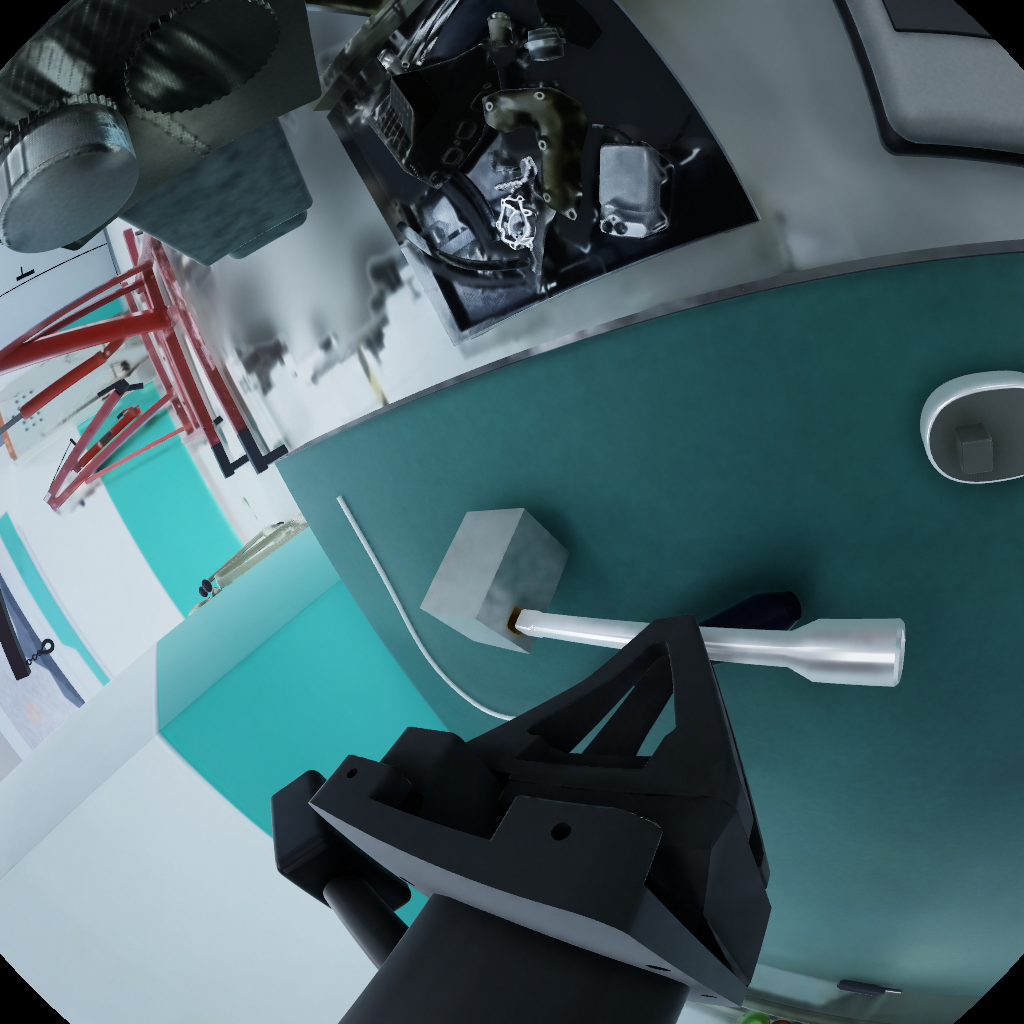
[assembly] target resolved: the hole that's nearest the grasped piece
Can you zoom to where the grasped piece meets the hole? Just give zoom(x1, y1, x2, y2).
zoom(480, 550, 600, 670)
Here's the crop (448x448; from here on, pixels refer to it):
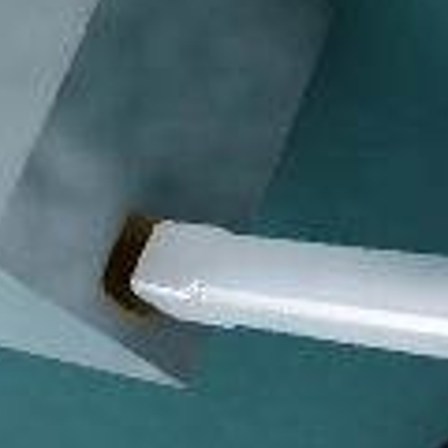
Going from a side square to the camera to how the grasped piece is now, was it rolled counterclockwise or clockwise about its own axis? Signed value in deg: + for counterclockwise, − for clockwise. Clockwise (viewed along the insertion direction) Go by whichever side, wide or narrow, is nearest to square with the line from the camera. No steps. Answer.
-19
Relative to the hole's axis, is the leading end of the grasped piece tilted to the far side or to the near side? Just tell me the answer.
far side
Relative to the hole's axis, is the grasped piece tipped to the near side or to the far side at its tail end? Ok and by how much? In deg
near side, 9°
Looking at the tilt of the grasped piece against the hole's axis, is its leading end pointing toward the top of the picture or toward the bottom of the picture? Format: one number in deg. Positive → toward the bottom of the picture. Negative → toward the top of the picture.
1
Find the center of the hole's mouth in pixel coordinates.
(141, 266)
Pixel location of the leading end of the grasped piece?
(165, 269)
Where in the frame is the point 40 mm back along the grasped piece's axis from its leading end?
(409, 302)
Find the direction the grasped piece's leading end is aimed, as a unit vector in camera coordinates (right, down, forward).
[-0.59, 0.10, 0.80]
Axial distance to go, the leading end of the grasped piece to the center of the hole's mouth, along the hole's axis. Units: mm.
3.2 mm
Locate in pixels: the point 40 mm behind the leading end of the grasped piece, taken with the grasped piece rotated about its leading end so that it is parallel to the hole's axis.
(445, 311)
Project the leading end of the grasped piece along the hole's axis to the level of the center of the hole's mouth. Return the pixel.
(145, 265)
